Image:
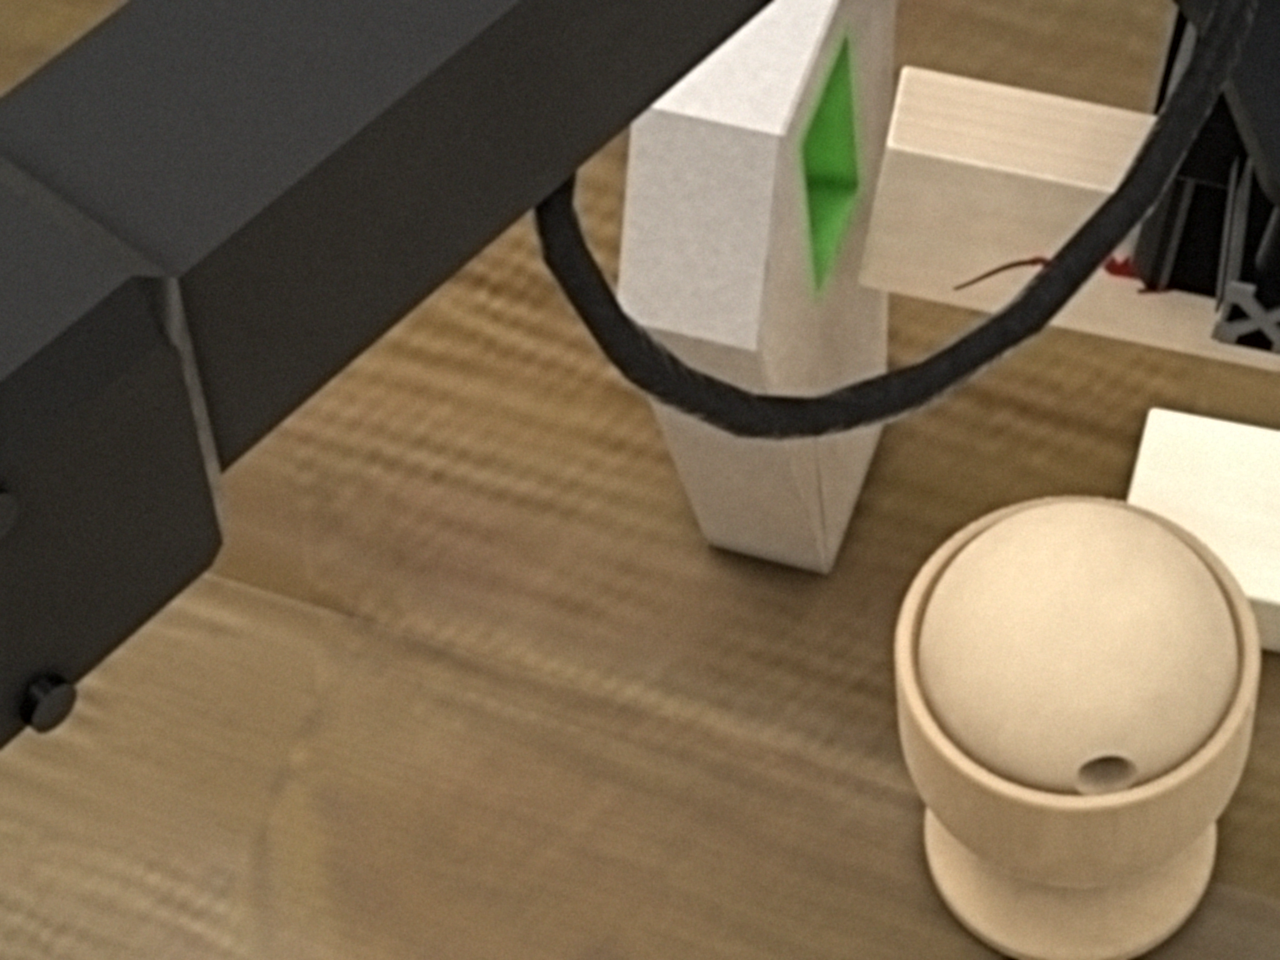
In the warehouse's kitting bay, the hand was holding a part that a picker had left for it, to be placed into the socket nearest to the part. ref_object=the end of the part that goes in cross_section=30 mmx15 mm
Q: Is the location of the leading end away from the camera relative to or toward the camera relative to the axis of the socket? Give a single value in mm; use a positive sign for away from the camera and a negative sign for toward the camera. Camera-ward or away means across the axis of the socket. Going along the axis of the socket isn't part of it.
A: 5.2
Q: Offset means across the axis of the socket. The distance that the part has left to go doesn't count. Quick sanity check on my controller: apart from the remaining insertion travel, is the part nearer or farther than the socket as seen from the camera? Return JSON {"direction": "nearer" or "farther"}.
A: {"direction": "farther"}
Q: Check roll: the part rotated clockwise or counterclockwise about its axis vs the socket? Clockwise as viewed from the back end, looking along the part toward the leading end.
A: Clockwise
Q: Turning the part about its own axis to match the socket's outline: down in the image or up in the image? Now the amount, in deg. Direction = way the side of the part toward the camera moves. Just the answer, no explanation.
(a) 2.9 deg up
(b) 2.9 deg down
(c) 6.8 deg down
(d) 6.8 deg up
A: c
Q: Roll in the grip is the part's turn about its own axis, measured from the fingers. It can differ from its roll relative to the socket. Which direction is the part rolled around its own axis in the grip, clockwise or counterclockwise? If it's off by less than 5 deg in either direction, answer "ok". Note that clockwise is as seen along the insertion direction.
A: ok
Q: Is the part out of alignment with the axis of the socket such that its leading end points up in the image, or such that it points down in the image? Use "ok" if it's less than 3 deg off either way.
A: ok
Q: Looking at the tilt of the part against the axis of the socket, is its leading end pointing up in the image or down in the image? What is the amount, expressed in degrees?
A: Down, 0.9 deg
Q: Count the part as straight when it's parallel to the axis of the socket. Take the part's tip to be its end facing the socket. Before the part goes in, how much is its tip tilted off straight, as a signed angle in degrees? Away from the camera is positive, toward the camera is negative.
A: -11.9°
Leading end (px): (879, 177)
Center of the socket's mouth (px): (831, 167)
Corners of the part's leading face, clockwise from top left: (903, 63), (886, 144), (856, 287), (873, 207)
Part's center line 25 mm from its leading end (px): (1059, 213)
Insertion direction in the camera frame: [-0.94, -0.23, 0.26]
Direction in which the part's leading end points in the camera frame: [-0.98, -0.20, 0.05]
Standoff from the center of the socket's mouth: 5.7 mm
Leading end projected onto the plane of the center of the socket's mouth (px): (839, 168)
